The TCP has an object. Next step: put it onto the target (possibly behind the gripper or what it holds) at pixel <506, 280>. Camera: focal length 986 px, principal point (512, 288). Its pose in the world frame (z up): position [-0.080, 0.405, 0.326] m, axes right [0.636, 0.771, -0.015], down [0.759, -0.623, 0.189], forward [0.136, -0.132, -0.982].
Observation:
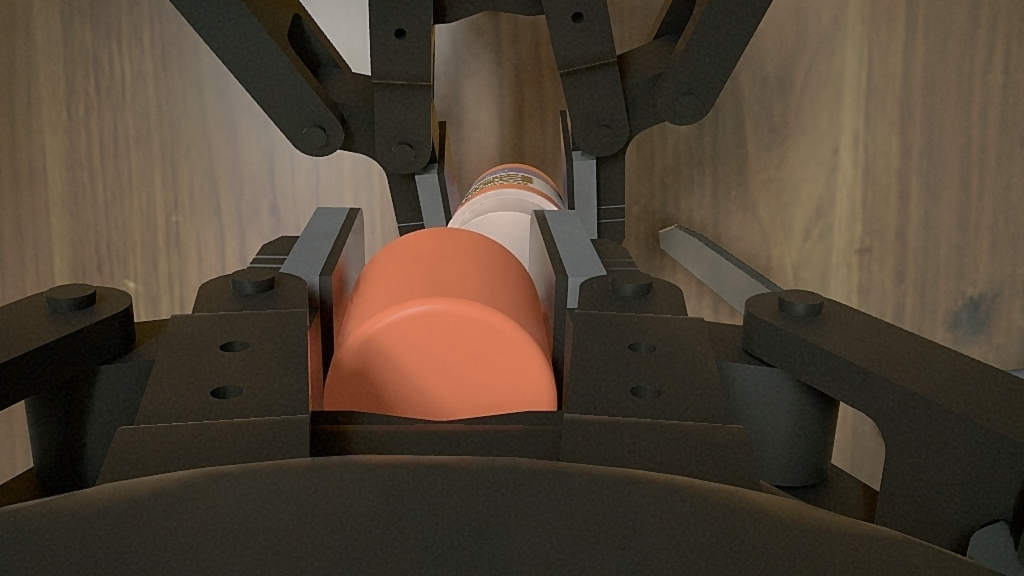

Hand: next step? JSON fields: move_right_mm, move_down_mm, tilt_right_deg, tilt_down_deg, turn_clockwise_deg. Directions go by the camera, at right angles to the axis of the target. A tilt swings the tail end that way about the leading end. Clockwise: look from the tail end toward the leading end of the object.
{"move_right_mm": 7.9, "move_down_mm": 0.3, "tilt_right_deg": -4, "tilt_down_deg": -9, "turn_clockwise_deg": 0}
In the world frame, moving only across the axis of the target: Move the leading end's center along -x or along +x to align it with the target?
+x
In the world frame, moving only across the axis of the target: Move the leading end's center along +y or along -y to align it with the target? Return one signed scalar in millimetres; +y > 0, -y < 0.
5.9
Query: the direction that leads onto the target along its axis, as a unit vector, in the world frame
[0.00, 0.00, -1.00]
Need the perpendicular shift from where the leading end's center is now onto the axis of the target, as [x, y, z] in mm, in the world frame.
[5.3, 5.9, 0.0]
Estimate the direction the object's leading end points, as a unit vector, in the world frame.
[-0.15, 0.05, -0.99]
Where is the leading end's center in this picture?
(445, 319)
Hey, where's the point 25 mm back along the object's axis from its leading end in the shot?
(441, 397)
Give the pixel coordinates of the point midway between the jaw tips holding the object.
(446, 282)
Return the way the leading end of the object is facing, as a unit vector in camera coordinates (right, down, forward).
[-0.05, -0.33, 0.94]
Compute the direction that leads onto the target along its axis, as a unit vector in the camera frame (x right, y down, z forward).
[0.02, -0.19, 0.98]
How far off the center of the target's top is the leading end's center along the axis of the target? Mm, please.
Hard to tell from nearly end-on: roughly 24 to 42 mm. A look from the side would help.
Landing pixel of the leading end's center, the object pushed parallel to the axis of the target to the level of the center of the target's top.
(460, 278)
